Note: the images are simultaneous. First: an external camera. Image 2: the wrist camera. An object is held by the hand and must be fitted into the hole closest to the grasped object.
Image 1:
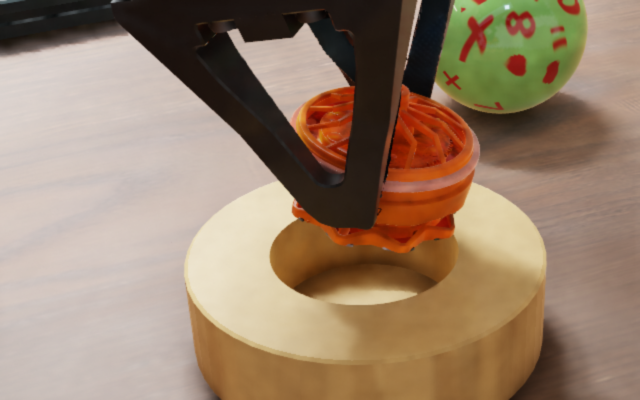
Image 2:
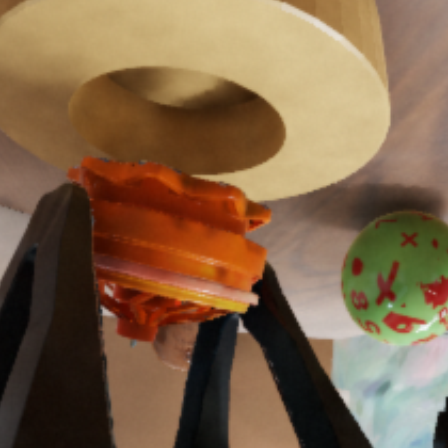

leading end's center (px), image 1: (373, 201)
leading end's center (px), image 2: (169, 192)
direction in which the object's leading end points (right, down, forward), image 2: [0.22, -0.94, 0.25]
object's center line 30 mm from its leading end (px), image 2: (139, 314)
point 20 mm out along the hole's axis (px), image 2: (164, 207)
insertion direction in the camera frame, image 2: [0.12, -0.92, 0.39]
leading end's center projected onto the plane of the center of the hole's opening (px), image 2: (177, 138)
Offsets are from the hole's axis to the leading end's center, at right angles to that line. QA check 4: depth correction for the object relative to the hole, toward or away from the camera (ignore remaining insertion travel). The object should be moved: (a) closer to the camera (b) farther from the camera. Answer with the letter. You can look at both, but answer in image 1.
a
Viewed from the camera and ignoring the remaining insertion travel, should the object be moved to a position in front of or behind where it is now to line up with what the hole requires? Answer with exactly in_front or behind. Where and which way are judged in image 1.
in_front
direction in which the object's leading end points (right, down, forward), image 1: [-0.11, 0.83, 0.54]
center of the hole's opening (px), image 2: (175, 131)
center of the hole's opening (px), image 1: (363, 249)
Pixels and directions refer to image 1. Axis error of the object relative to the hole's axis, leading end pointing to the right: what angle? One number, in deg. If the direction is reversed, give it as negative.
-10
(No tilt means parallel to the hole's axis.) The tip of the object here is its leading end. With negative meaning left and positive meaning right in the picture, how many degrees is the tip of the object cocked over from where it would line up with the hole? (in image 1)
-10°
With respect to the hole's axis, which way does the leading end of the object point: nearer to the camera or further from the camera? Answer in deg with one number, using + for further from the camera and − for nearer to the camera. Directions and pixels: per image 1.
3
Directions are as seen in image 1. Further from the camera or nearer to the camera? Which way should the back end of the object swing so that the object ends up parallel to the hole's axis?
further
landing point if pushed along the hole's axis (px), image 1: (375, 246)
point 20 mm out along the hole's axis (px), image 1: (360, 189)
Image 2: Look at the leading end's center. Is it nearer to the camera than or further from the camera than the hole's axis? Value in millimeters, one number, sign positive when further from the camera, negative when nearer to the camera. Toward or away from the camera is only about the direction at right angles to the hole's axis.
3.8
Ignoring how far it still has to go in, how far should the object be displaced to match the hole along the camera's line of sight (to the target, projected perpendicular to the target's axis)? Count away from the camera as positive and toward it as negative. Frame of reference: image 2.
-3.8 mm
